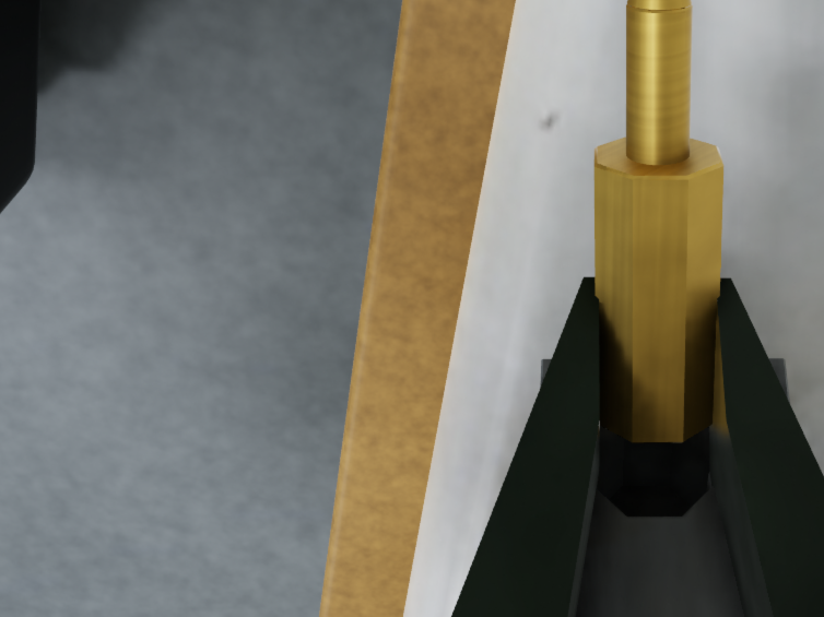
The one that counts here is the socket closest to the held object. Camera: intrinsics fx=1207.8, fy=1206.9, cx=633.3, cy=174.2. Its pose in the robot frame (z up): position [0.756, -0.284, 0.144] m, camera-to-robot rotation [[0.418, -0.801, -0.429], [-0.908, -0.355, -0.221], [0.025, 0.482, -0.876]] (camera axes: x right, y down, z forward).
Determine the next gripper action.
Swing the held object's tail end 3.0 degrees right and 28.0 degrees towards the camera, pivoting on its leading end. Shift the held object 2.9 mm towards the camera. Then guide it straight in.
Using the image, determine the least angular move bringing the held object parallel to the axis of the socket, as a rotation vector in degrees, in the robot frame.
[12, -26, -1]
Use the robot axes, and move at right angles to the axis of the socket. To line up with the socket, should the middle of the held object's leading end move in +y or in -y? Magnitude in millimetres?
0.2 mm -y
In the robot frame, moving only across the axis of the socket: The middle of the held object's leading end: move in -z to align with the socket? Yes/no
No
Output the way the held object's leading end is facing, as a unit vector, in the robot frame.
[-0.90, -0.41, 0.14]
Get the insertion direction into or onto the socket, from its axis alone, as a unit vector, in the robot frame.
[-0.86, -0.38, -0.34]
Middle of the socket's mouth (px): (652, 456)
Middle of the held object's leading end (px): (655, 411)
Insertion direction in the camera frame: [-0.02, 0.66, 0.75]
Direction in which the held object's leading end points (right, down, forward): [0.00, 0.94, 0.35]
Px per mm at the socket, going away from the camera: 8.8
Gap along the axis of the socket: 4.0 mm
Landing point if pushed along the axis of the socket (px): (653, 431)
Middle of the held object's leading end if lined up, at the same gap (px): (654, 437)
